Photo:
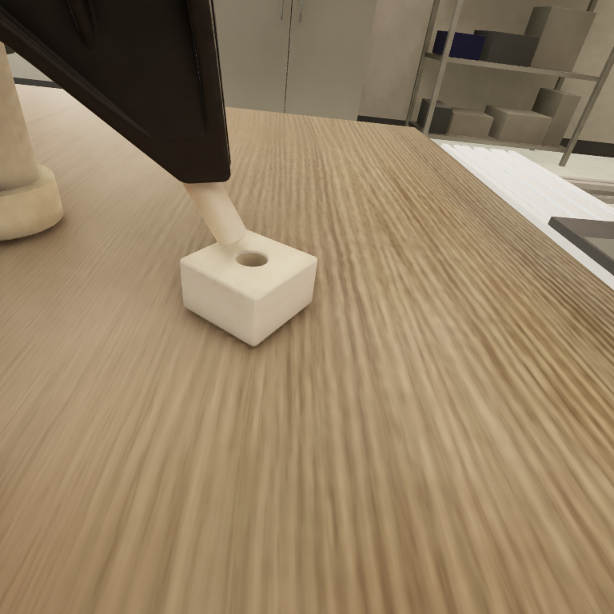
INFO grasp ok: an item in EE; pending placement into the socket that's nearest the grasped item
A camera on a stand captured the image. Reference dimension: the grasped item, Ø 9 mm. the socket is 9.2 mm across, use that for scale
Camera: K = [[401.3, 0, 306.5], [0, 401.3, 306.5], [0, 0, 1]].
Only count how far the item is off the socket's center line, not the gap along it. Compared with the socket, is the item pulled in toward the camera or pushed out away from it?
Pushed out
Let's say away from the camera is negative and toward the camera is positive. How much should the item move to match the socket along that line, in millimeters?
+2.4 mm
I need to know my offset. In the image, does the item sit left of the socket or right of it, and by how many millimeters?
Left of it, 5.5 mm
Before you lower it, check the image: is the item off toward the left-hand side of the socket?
Yes
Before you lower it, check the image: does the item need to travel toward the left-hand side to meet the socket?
No
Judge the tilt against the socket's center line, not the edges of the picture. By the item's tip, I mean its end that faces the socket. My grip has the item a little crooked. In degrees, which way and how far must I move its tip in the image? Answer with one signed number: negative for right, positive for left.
28°
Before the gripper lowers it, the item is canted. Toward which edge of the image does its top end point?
Left
